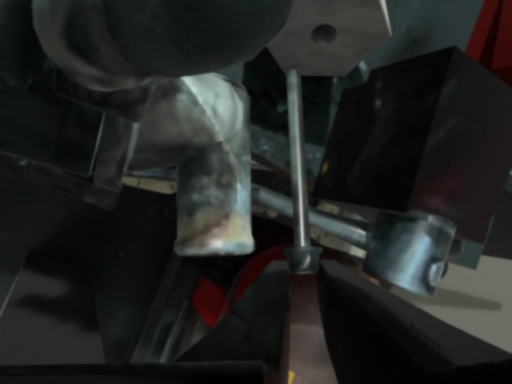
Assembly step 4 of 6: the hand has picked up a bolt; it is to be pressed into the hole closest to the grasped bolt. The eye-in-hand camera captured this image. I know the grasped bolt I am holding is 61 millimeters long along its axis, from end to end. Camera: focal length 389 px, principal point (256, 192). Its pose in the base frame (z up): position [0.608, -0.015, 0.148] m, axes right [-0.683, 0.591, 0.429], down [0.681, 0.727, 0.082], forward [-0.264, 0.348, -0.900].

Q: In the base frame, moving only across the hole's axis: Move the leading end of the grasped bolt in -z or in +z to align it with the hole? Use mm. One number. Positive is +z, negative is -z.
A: +2.9
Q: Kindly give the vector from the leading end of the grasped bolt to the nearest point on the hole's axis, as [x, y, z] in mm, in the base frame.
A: [-7.1, 8.1, 2.9]
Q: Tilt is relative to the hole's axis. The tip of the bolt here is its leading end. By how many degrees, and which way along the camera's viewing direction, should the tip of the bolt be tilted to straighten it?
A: 10° away from the camera
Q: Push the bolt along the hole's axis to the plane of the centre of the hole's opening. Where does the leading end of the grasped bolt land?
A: (292, 28)
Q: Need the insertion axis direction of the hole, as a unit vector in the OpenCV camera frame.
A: [0.02, -0.90, 0.44]
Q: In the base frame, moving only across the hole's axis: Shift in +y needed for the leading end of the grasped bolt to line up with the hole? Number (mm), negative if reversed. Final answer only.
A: +8.1
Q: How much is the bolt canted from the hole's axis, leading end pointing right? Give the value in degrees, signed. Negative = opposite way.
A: -1
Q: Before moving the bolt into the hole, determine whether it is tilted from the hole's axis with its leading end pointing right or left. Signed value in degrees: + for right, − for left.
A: -1
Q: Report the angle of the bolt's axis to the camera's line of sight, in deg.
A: 57°
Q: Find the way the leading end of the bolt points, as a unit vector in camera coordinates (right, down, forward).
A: [-0.02, -0.96, 0.28]
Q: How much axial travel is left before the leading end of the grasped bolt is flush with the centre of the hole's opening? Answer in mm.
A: 19.0 mm
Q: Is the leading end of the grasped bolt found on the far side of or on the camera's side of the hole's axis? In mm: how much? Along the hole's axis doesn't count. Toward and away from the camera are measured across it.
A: camera's side, 4.2 mm
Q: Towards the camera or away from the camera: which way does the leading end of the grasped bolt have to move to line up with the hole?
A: away
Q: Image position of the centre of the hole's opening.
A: (323, 34)
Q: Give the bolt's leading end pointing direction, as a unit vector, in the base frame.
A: [-0.71, -0.61, -0.34]
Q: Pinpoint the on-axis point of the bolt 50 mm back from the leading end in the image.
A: (301, 232)
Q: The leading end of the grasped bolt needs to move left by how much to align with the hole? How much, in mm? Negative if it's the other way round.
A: -10.3
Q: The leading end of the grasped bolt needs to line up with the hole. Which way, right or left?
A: right
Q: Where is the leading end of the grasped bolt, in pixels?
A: (293, 72)
